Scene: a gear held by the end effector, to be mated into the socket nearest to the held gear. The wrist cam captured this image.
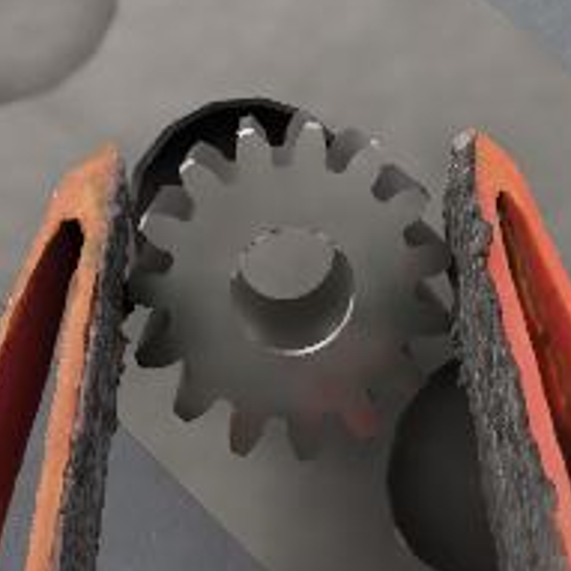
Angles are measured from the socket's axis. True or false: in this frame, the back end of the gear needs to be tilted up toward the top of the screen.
True

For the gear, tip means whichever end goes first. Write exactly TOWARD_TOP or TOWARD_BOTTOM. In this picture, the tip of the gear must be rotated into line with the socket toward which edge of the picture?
TOWARD_BOTTOM

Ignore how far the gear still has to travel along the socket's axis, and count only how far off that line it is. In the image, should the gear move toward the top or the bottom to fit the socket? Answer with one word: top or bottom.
top

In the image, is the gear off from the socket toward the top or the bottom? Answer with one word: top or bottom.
bottom

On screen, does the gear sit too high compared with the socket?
No

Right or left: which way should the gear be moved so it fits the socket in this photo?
left

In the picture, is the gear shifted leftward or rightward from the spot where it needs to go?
It's shifted rightward.
